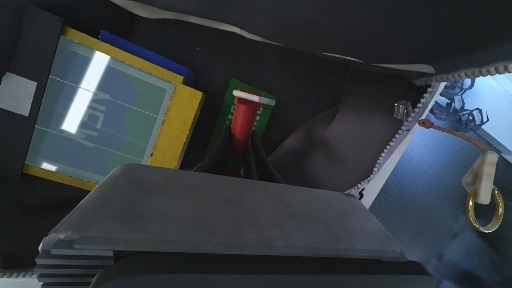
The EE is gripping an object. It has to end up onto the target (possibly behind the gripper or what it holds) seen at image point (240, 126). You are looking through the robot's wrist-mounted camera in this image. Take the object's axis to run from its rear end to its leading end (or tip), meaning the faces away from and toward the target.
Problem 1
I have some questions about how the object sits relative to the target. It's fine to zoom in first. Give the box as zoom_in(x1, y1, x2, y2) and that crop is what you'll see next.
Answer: zoom_in(150, 40, 340, 230)
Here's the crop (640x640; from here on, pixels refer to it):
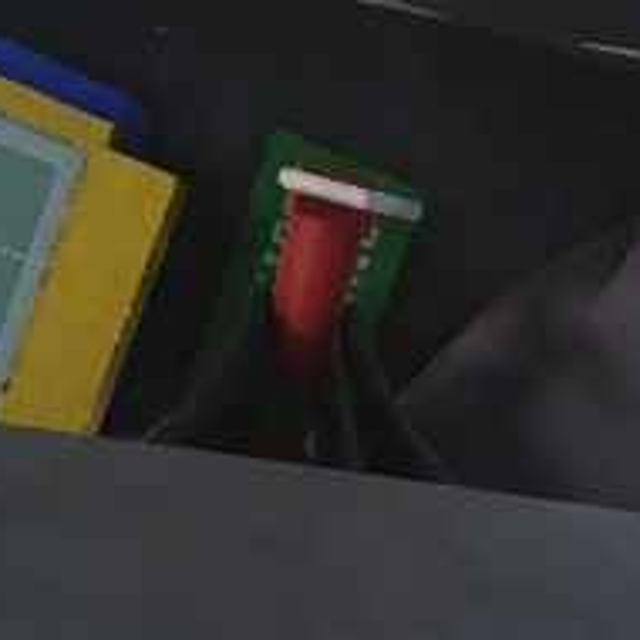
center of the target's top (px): [305, 292]
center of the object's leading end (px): [297, 324]
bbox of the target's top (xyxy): [180, 125, 429, 442]
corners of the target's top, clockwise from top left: [273, 125], [429, 191], [333, 442], [180, 393]
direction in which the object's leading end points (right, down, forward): [-0.18, -0.30, 0.94]
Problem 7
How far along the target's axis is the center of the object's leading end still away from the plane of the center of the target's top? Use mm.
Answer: Can't tell exactly when looking along the axis: roughly 21 to 44 mm. A side view would help.
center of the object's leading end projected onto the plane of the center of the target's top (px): [291, 311]
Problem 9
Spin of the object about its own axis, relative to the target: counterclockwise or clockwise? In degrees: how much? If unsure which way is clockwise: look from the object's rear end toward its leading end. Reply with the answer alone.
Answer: 8° counterclockwise
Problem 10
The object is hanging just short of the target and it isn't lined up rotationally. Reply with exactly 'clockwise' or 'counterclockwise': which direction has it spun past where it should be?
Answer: counterclockwise
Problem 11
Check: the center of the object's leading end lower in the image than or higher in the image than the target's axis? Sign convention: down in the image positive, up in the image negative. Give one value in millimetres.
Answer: +7.0
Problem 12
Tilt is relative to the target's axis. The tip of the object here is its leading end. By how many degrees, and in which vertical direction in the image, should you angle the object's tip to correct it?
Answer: 8° down
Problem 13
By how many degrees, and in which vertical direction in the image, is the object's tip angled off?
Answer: 8° up
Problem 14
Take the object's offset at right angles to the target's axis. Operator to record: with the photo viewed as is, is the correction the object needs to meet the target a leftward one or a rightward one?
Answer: Rightward
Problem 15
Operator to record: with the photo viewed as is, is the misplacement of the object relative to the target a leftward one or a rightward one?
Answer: Leftward
